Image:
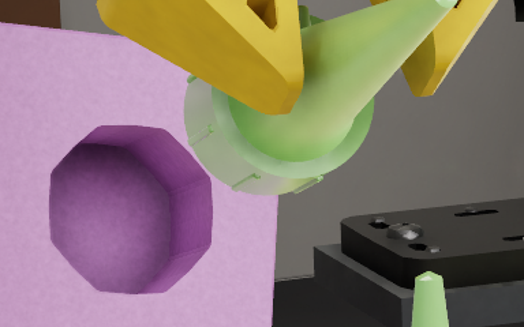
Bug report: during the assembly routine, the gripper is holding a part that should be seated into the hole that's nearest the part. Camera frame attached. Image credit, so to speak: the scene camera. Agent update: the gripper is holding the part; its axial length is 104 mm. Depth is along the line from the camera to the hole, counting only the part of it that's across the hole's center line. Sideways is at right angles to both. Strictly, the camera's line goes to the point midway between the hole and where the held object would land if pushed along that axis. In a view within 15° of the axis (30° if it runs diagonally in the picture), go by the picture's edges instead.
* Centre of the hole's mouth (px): [131, 209]
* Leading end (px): [262, 114]
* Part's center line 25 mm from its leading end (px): [301, 89]
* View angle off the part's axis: 18°
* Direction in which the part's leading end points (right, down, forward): [-0.31, 0.13, 0.94]
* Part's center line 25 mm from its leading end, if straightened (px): [309, 95]
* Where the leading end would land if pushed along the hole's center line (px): [124, 173]
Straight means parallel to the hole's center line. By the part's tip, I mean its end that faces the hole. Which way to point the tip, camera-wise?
Toward the camera.
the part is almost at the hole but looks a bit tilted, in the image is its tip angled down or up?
its tip is angled down.
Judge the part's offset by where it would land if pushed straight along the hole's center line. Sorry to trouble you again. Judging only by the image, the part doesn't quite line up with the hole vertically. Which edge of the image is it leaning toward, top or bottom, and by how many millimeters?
Top, 7.5 mm
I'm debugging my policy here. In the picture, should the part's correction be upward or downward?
Downward
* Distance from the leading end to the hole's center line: 7.6 mm
